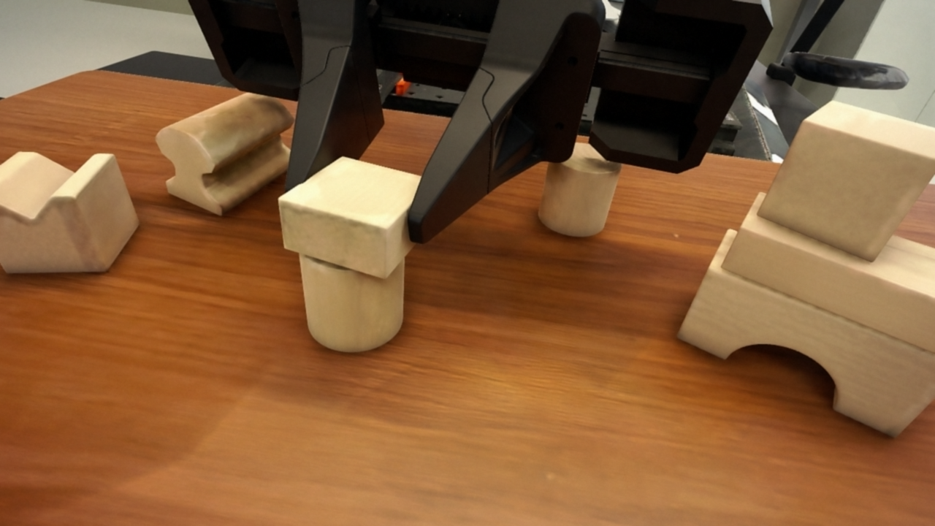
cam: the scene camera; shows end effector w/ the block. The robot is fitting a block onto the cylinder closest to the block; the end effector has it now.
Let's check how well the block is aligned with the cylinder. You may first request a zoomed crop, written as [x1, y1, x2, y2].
[260, 130, 470, 340]
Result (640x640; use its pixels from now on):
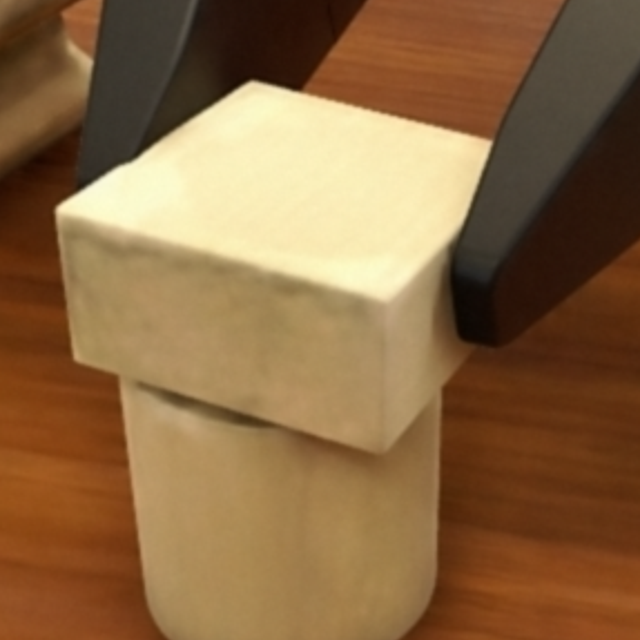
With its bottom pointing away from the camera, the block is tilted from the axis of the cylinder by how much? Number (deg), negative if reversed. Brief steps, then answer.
If it were straight, the block would be seen about 56° from end-on
It's seen about 57° from end-on
Its top leans 57 - 56 = 1° away from the camera, so its bottom points towards the camera
=> -1
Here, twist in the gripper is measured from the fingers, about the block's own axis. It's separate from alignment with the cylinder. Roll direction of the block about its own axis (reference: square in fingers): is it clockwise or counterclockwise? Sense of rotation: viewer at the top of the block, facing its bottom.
clockwise
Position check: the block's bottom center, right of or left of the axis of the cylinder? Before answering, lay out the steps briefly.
Bottom at (312, 326), cylinder at (282, 330)
Gap along the axis ≈ 2.1 mm
Pushed straight on, it lands at (313, 345)
Its miss has a component of 30.5 px right
Scale that way ≈ 11.3 px/mm
Offset = 30.5 / 11.3 = 2.7 mm
=> right
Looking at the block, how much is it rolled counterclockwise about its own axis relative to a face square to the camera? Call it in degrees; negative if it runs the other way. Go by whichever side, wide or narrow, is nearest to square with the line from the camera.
-30
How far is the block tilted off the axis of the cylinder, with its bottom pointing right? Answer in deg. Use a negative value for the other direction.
-1
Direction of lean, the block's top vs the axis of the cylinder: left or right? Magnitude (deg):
1 deg right
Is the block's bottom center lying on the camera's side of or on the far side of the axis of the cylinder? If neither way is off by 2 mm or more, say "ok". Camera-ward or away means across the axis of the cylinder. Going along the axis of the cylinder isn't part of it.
camera's side
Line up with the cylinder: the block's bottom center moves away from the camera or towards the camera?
away
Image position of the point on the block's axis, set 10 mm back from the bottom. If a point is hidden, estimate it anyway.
(310, 227)
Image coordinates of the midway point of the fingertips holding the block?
(302, 285)
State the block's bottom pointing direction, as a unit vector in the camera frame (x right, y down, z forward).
[-0.10, 0.81, 0.57]
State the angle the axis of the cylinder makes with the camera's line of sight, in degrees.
56
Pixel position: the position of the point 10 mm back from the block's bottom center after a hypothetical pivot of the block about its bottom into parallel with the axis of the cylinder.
(308, 228)
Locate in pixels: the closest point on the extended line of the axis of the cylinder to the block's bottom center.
(281, 311)
